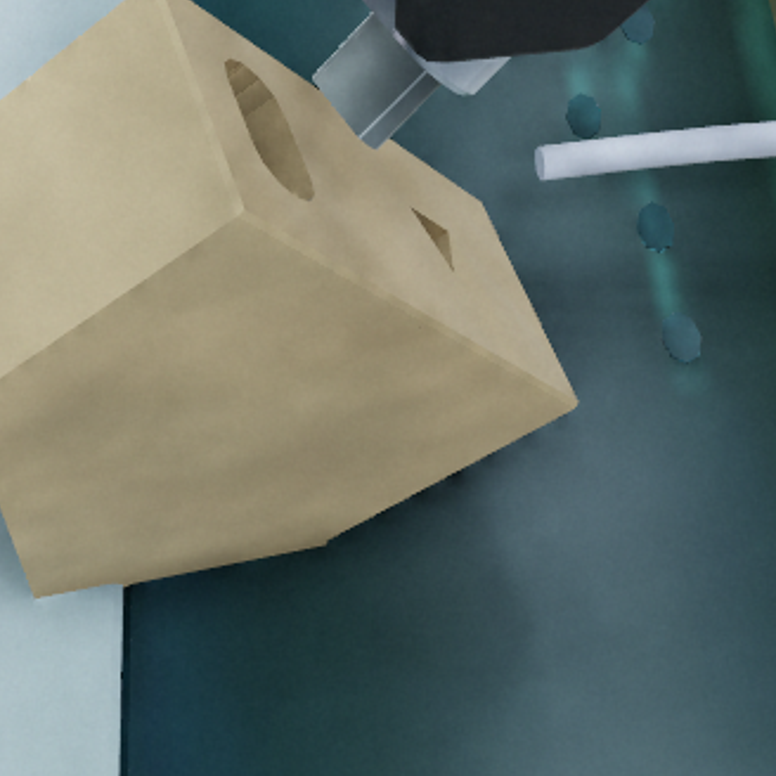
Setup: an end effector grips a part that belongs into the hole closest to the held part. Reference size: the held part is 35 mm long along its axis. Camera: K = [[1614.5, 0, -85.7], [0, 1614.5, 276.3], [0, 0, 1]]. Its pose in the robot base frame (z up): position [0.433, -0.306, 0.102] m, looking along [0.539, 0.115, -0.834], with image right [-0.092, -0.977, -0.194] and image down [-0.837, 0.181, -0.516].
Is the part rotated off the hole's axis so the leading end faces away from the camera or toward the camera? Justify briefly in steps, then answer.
If it were straight, the part would be seen about 75° from end-on
It's seen about 79° from end-on
Its rear end leans 79 - 75 = 4° away from the camera, so its leading end points toward the camera
So: Toward

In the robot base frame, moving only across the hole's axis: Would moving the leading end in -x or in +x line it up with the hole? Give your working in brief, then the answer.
Move down in the image ≈ -2.1 mm, along [-0.77, -0.42, -0.48]
Move away from the camera ≈ 2.3 mm, along [0.63, -0.39, -0.67]
x: -2.1 × -0.77 + 2.3 × 0.63 = 3.1 mm
So: +x

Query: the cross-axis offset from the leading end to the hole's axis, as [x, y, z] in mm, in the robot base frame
[3.1, 0.0, -0.5]

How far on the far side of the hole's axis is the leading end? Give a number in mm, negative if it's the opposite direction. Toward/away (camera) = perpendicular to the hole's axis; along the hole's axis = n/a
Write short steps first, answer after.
Leading end at (344, 112), hole at (269, 128)
Gap along the axis ≈ 5.7 mm
Pushed straight in, it lands at (278, 158)
Its miss has a component of 10.0 px toward the camera
Scale that way ≈ 4.36 px/mm
Offset = 10.0 / 4.36 = 2.3 mm
So: -2.3

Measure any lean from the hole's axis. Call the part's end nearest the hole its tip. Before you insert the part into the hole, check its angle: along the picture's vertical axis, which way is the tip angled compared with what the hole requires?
Down

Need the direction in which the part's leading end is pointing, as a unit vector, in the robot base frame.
[-0.29, 0.74, -0.60]
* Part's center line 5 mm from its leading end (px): (394, 59)
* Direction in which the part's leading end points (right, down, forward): [-0.58, 0.69, 0.43]
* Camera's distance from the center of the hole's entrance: 12.1 cm
